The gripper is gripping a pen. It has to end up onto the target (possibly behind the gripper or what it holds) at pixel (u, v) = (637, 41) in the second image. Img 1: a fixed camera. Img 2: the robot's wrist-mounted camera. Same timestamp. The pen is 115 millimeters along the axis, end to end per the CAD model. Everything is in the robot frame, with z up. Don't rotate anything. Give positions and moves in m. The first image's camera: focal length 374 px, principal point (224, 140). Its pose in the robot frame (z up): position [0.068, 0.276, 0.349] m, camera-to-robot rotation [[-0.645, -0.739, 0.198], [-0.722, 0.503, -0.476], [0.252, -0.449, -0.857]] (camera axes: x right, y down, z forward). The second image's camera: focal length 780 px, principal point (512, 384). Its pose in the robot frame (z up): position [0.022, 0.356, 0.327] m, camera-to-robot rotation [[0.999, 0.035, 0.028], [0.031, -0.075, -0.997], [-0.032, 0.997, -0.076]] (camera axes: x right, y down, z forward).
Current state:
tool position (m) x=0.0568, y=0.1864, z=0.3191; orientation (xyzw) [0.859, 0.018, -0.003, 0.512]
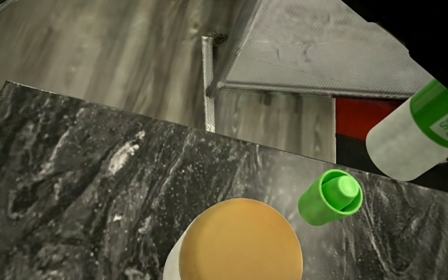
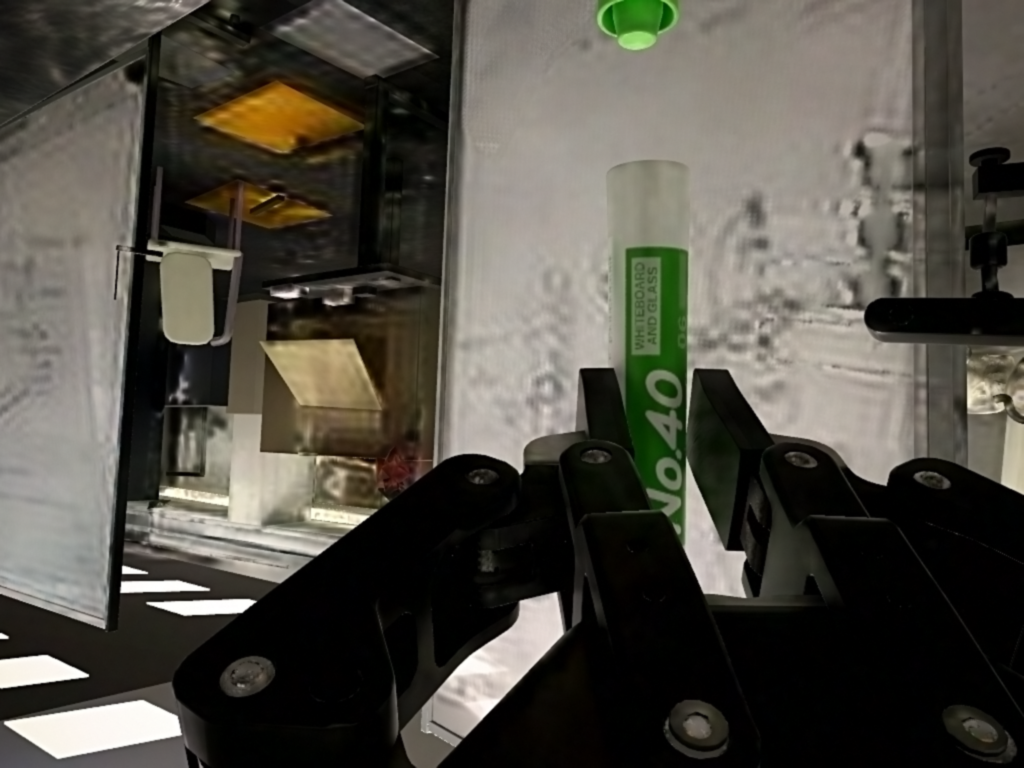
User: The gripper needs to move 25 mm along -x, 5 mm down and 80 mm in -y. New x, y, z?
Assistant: x=0.0318, y=0.1064, z=0.3141
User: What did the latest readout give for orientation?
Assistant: [0.859, 0.018, -0.003, 0.512]
